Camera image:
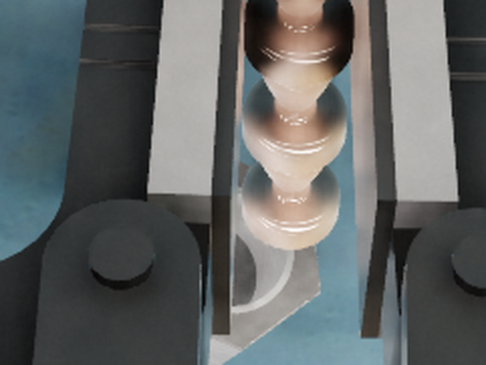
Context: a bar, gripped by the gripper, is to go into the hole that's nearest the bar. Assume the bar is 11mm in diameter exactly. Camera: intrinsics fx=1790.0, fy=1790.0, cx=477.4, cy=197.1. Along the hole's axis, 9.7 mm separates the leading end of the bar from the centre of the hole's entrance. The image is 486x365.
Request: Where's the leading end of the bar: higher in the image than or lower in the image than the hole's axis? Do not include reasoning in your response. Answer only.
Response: Higher

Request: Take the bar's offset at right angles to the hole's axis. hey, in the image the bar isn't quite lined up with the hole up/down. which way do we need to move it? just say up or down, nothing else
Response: down

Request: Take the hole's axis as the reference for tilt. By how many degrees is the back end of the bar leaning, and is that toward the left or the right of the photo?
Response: 12°, toward the left.

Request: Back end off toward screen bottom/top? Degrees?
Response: Toward screen top, 18°

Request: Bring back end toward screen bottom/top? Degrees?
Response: Toward screen bottom, 18°

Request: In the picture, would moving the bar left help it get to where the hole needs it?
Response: Yes

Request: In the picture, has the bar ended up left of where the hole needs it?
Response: No

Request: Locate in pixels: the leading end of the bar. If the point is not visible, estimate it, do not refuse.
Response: (290, 210)

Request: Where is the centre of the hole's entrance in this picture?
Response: (230, 249)

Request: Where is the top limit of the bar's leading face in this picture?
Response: (291, 169)

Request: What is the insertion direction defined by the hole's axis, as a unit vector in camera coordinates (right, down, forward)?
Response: [-0.33, 0.22, 0.92]

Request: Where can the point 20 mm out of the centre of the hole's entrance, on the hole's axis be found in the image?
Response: (268, 213)

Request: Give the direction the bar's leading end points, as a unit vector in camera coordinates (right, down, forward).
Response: [-0.11, 0.52, 0.85]

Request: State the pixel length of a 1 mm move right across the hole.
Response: 8.4

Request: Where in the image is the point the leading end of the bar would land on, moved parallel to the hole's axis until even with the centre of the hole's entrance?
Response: (271, 227)
